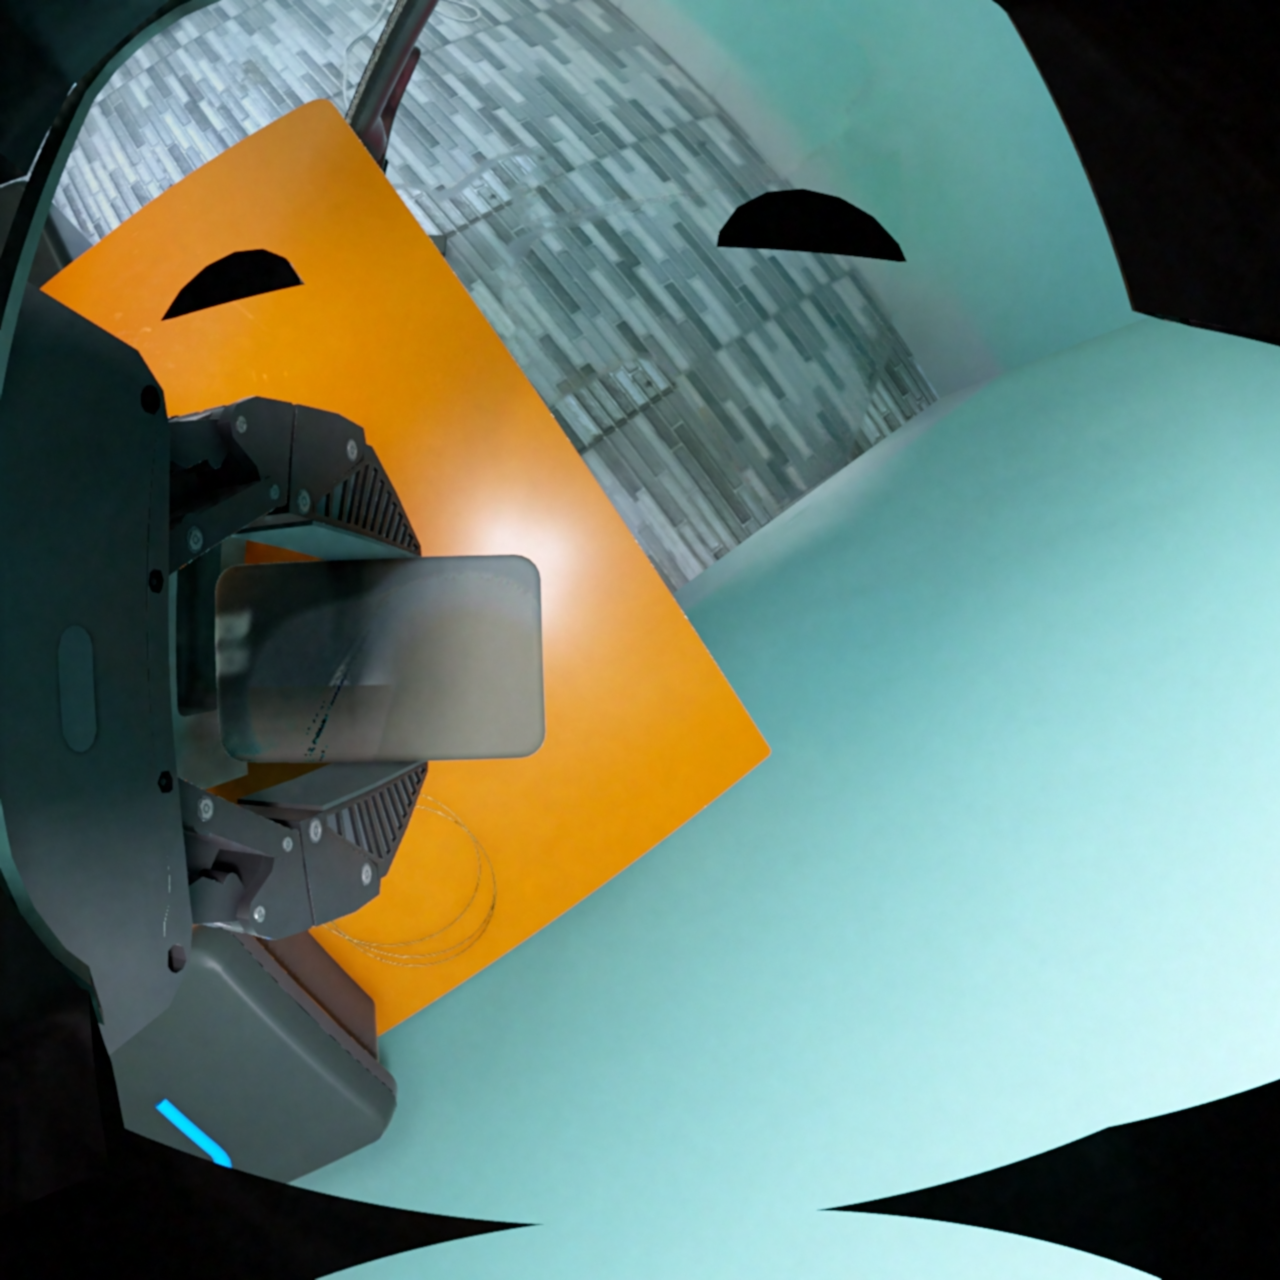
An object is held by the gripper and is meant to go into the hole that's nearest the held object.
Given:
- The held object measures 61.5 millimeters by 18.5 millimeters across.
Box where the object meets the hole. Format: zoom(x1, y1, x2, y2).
zoom(30, 450, 630, 1050)
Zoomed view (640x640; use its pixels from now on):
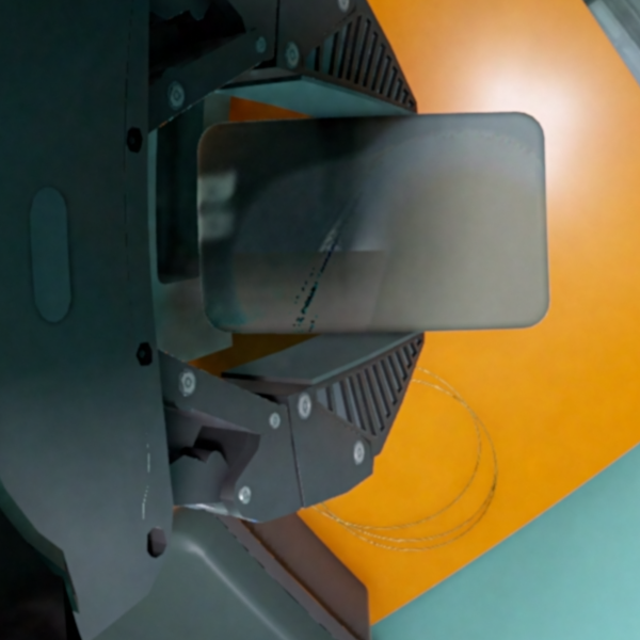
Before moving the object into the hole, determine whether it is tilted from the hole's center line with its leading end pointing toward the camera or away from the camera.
toward
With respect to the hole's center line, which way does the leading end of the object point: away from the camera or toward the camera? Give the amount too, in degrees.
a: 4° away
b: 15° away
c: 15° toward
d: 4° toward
c
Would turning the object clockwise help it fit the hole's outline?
No.
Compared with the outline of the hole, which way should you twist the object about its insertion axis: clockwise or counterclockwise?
Twist it counterclockwise.
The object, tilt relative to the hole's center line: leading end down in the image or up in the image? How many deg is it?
down, 4°
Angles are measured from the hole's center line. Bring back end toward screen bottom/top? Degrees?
Toward screen bottom, 4°
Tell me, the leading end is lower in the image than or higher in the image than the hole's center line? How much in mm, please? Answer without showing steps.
lower, 15.3 mm
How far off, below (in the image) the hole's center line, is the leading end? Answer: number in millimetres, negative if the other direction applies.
15.3
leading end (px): [207, 227]
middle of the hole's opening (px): [179, 176]
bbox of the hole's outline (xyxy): [157, 67, 206, 285]
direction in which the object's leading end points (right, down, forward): [-0.98, 0.03, -0.19]
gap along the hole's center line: 13.4 mm
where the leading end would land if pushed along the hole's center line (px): [177, 225]
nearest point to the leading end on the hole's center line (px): [209, 177]
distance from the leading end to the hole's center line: 15.3 mm
